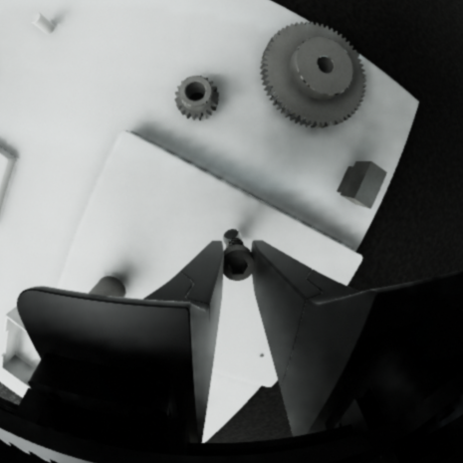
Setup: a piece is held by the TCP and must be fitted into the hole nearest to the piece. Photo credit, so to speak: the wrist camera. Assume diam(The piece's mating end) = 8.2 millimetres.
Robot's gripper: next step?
Tilt the piece's back end 2° right and 2° to the far side, pivoting on its leading end. Move the piece 1.9 mm to the near side. Then push it straight in.
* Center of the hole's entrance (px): [232, 237]
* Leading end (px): [234, 245]
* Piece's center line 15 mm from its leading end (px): [236, 255]
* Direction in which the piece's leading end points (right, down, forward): [0.02, -0.05, 1.00]
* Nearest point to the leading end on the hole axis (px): [233, 242]
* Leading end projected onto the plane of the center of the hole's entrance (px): [233, 241]
